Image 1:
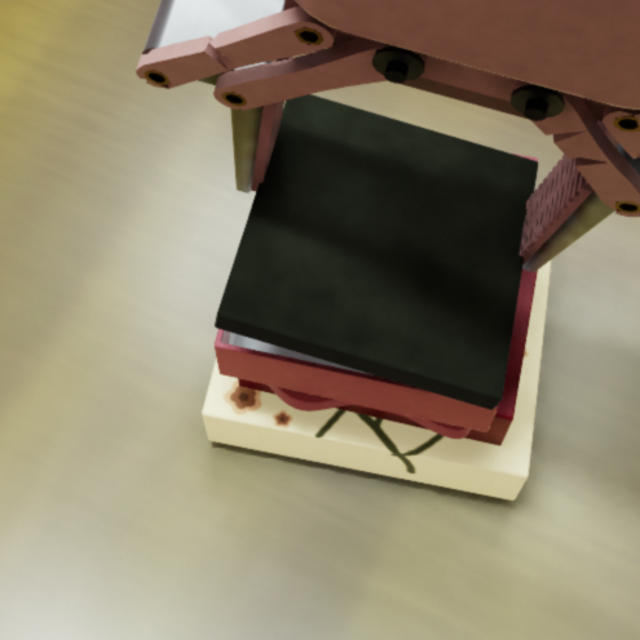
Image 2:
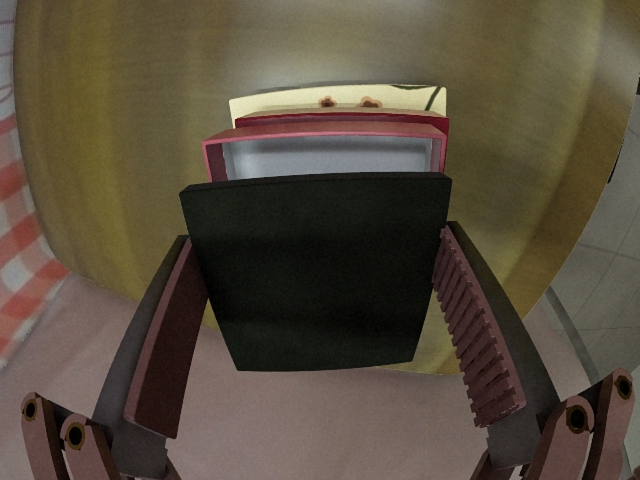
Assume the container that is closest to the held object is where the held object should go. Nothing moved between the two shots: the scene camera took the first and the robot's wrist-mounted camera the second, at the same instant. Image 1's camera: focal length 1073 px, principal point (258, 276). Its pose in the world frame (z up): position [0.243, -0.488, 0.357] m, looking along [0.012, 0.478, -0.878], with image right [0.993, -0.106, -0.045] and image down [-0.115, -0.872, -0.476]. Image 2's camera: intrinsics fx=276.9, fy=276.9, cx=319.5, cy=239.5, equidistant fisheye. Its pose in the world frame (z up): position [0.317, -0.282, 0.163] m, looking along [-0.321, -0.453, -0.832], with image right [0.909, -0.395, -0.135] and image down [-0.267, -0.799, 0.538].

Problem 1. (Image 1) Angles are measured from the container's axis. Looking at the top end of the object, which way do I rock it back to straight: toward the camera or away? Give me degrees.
Toward the camera, 3°
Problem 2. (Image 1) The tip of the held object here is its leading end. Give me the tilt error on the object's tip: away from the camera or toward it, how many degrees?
Toward the camera, 3°
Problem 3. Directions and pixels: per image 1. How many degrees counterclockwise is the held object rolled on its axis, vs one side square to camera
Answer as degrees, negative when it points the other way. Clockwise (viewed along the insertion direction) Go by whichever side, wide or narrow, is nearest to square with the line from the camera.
9
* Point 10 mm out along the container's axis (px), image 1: (384, 230)
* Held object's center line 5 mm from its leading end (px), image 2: (321, 296)
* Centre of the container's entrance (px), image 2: (322, 246)
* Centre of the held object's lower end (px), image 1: (382, 247)
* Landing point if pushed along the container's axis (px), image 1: (379, 270)
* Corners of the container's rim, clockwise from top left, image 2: (204, 144), (443, 138), (411, 322), (247, 312)
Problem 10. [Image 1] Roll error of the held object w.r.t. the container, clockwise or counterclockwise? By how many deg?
0°
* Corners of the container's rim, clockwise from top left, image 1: (286, 116), (533, 160), (494, 401), (218, 342)
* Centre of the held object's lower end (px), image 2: (320, 286)
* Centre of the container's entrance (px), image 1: (382, 248)
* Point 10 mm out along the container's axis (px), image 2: (318, 262)
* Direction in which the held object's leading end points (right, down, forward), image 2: [-0.03, -0.48, 0.88]
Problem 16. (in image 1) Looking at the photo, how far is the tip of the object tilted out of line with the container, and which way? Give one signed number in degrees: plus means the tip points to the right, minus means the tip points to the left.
-10°
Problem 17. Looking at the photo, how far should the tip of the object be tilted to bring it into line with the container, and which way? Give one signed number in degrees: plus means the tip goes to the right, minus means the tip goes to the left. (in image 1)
10°
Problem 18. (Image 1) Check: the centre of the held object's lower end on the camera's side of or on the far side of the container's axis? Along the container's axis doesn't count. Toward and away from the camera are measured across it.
Camera's side
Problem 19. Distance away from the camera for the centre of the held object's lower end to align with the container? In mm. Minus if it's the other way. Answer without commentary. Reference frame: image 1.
7.8
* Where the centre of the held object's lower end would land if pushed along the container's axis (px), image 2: (325, 262)
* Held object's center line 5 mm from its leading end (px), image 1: (386, 238)
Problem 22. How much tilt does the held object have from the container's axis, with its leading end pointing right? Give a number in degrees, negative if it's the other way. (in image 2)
-9
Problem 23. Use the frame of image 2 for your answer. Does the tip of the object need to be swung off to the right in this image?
Yes.
